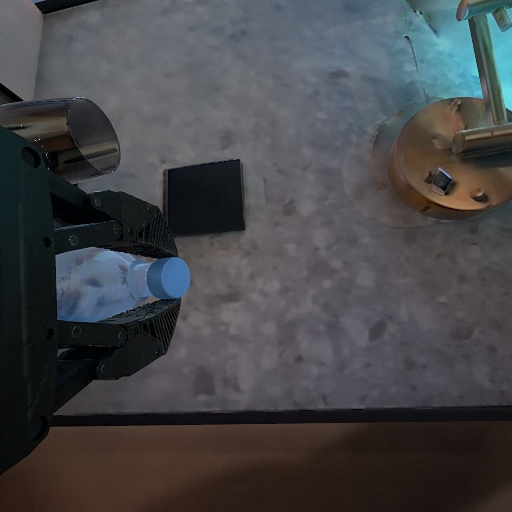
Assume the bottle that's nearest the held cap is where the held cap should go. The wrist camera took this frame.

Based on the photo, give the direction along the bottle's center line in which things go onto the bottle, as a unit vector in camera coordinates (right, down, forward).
[-0.99, 0.10, 0.14]
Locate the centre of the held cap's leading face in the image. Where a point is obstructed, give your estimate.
(163, 278)
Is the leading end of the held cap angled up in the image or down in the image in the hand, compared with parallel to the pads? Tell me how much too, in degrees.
0 degrees
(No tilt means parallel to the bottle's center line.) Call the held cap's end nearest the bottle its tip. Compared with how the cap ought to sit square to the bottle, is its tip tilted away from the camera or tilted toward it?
Away from the camera
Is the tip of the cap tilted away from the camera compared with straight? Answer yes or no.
yes
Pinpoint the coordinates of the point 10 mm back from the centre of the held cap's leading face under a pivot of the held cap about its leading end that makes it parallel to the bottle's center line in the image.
(175, 277)
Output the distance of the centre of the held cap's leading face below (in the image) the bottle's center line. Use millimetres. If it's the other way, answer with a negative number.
0.5
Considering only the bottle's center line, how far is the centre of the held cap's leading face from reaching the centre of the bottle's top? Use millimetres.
7.0 mm
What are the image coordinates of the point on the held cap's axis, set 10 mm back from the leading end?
(173, 277)
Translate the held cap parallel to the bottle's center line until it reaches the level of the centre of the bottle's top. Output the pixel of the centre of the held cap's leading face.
(154, 279)
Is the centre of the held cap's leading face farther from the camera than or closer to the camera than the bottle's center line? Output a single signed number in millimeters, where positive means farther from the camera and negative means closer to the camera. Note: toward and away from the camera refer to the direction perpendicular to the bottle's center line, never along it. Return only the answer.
0.4
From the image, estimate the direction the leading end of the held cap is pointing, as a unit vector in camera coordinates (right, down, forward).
[-0.89, 0.10, 0.44]
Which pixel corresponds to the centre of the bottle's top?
(154, 278)
